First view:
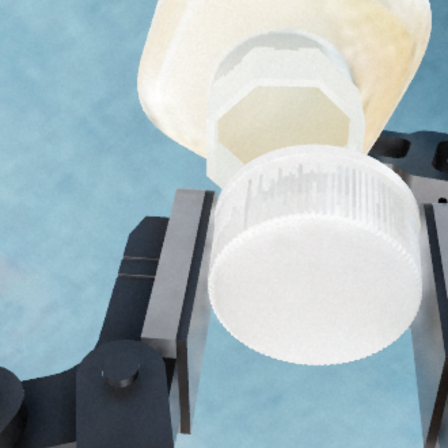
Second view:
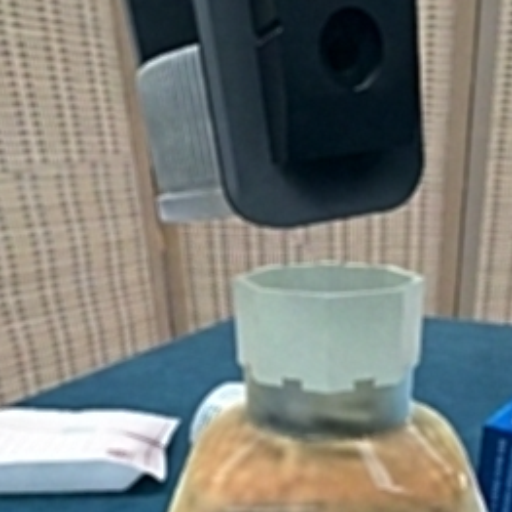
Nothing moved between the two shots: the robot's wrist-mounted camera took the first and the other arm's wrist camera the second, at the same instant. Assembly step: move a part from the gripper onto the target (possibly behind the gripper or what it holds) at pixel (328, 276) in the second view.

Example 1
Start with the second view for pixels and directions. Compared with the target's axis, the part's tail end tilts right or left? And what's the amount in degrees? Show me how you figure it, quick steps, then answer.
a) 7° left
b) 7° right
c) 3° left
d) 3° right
Leading end at (288, 200)
10 mm back along its center line: (277, 122)
If it were straight, that would be at (287, 121)
The difference has a component of 9.6 px left
At about 7.29 px/mm, that's 9.6 / 7.29 = 1.3 mm
Its tail end leans asin(1.3 / 10) = 7° that way, so its leading end points right
Final answer: a
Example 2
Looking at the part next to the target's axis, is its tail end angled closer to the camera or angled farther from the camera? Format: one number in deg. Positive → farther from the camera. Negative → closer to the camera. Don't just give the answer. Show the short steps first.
If it were straight, the part would be seen about 86° from end-on
It's seen about 87° from end-on
Its tail end leans 87 - 86 = 1° farther from the camera, so its leading end points closer to the camera
Final answer: 1
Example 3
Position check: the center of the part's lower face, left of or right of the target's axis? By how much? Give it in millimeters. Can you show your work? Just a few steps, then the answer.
Leading end at (288, 200), target at (328, 276)
Gap along the axis ≈ 12.0 mm
Pushed straight on, it lands at (290, 286)
Its miss has a component of 37.6 px left
Scale that way ≈ 6.32 px/mm
Offset = 37.6 / 6.32 = 5.9 mm
Final answer: Left, 5.9 mm
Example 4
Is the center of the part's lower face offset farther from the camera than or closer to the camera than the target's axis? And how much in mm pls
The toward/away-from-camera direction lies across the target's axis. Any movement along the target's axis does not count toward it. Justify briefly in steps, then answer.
The second view: leading end at (288, 200), target at (328, 276)
The first view: leading end at (316, 226), target at (283, 150)
Let g be the gap along the axis, d the offset away from the second view's camera, and s the offset to the right in the second view
s ≈ -6.0 mm
In the second view it looks 10.4 mm out along the axis: 0.99 g + 0.16 d = 10.4
In the first view it looks 5.5 mm across the axis (right is positive): -0.91 d + 0.41 s = 5.5
Solving: g = 11.9 mm, d = -8.7 mm
Final answer: Closer, 8.7 mm
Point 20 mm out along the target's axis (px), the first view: (285, 209)
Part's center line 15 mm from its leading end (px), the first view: (314, 285)
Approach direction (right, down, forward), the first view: [0.01, -0.52, 0.85]
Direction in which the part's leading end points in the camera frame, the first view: [0.07, -0.62, 0.78]
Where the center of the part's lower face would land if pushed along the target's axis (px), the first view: (313, 190)
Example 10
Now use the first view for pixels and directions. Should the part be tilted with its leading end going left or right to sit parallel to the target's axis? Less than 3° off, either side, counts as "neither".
Left
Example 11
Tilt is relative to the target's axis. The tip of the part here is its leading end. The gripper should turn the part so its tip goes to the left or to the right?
So the tip goes to the left.
